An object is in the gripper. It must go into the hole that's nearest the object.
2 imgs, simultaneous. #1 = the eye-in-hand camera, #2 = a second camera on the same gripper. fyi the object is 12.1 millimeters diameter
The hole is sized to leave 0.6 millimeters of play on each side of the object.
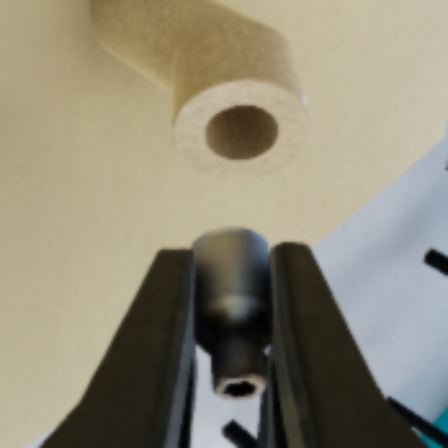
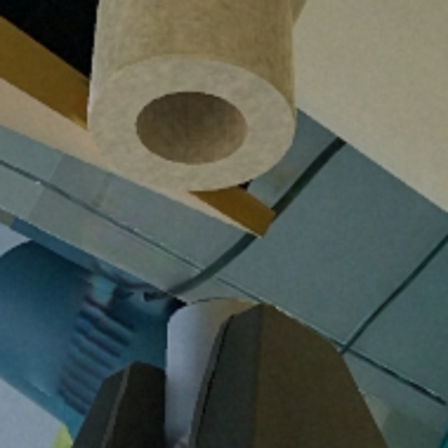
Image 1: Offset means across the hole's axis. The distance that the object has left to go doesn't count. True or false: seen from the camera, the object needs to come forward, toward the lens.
False

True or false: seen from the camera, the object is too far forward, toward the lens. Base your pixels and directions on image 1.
True

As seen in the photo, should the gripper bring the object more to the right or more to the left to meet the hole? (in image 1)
It should bring it more to the right.

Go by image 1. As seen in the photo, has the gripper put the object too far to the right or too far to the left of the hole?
It has put it too far to the left.

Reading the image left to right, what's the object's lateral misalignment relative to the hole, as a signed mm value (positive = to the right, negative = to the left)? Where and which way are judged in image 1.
-3.8 mm
